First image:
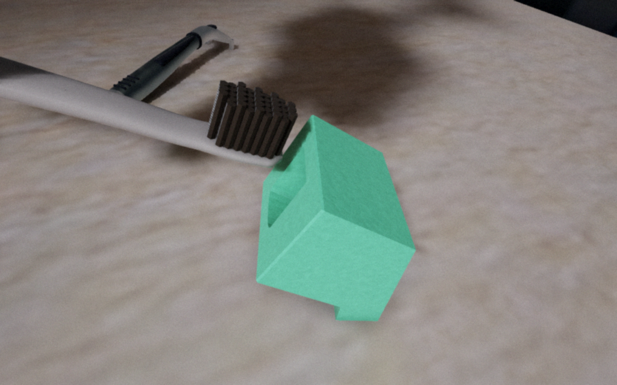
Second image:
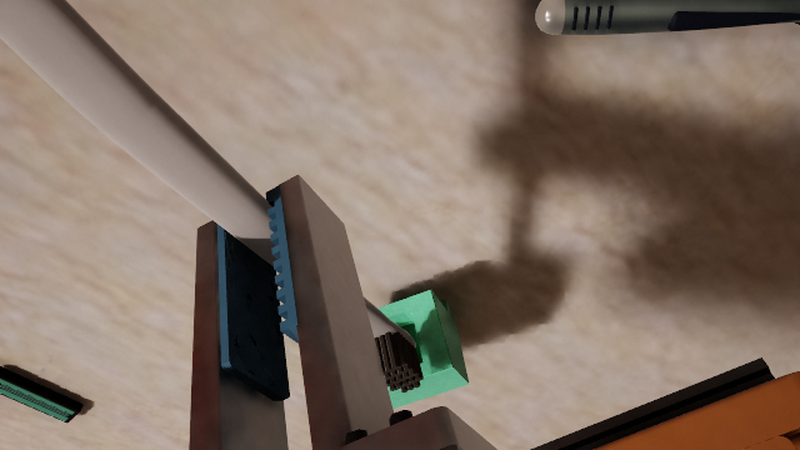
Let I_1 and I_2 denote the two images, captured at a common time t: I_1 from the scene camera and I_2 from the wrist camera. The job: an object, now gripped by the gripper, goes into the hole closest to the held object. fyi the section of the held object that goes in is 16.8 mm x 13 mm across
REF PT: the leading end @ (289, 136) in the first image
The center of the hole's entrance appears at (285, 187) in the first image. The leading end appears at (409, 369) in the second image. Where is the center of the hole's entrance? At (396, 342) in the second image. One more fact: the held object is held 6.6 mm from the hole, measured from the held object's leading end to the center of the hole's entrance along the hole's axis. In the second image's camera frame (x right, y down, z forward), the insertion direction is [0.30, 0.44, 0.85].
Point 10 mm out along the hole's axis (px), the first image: (254, 174)
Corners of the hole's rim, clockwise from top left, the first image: (303, 144), (306, 183), (266, 231), (269, 190)
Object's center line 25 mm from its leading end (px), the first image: (194, 110)
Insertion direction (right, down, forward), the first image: [0.84, 0.37, 0.40]
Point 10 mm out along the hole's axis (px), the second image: (387, 335)
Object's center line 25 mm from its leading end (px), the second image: (377, 342)
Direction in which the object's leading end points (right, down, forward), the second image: [0.42, 0.54, 0.73]
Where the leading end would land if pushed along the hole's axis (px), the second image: (414, 374)
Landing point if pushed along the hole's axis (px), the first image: (310, 147)
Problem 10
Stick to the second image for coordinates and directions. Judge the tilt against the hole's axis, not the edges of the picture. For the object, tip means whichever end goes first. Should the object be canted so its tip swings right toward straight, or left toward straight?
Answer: Left
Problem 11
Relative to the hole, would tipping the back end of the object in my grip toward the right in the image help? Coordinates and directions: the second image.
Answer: Yes
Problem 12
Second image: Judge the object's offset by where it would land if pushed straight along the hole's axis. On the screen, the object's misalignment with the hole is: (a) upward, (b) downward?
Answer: (b) downward
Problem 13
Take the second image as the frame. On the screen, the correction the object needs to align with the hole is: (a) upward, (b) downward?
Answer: (a) upward
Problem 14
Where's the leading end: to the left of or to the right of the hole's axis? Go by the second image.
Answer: Right
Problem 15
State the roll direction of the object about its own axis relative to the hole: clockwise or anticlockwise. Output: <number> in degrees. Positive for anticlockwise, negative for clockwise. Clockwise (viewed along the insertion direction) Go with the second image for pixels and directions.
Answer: +2
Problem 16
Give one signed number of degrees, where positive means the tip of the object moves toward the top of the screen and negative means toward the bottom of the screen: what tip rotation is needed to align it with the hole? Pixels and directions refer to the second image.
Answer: 8
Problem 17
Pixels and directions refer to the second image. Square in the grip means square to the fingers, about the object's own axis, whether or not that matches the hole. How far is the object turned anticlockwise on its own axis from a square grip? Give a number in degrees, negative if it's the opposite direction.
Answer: -2
